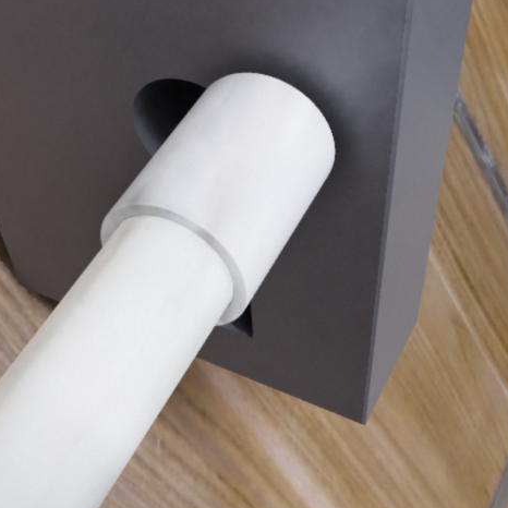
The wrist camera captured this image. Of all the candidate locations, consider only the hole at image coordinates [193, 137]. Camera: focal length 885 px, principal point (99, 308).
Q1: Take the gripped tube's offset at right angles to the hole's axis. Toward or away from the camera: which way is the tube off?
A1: Toward the camera
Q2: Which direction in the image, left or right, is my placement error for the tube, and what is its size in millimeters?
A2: Right, 13.3 mm
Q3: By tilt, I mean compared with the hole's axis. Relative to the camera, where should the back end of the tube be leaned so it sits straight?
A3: Away from the camera
